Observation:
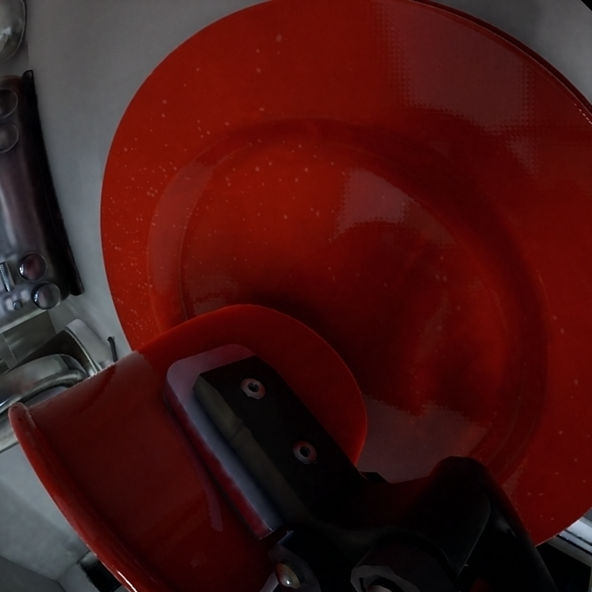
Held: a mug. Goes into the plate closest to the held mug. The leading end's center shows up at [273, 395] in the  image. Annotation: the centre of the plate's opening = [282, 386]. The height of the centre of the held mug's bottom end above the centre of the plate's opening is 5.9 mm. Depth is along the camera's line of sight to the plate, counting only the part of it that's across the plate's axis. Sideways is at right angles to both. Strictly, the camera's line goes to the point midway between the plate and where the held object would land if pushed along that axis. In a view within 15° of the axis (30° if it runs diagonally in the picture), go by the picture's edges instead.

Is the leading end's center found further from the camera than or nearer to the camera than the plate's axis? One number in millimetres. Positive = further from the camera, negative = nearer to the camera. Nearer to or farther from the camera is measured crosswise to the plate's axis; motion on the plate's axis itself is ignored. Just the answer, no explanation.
+0.6

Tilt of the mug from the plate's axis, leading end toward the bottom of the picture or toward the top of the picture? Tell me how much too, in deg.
1° down

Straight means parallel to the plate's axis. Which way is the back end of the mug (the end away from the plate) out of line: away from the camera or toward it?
Toward it

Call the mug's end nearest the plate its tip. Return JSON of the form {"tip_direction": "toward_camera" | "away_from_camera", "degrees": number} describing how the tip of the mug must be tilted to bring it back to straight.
{"tip_direction": "toward_camera", "degrees": 5}
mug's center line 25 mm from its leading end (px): [232, 434]
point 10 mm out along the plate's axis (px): [267, 401]
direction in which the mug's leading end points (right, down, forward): [0.61, -0.44, 0.66]
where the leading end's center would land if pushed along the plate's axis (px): [282, 386]
